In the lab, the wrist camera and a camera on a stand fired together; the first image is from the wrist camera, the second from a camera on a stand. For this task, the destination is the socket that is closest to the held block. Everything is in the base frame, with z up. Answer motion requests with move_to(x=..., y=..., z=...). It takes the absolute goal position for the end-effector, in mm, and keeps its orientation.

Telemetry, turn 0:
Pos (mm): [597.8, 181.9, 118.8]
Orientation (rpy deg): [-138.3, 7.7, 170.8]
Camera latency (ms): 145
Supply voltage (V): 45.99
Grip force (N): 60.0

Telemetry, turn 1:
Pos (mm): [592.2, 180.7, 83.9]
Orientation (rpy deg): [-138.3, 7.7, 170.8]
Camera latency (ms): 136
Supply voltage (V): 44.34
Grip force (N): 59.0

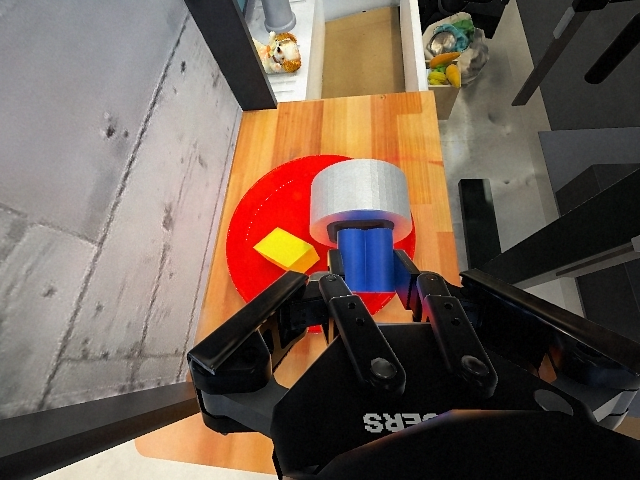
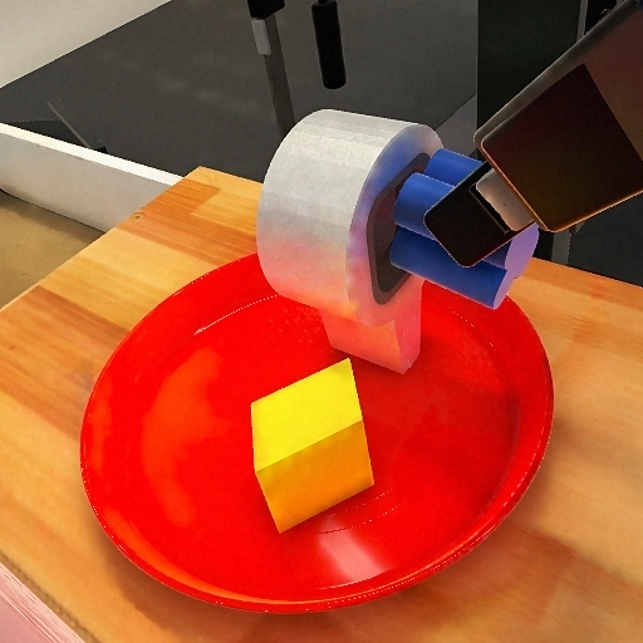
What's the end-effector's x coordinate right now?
592.2 mm
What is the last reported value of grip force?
59.0 N
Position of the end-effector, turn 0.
[597.8, 181.9, 118.8]
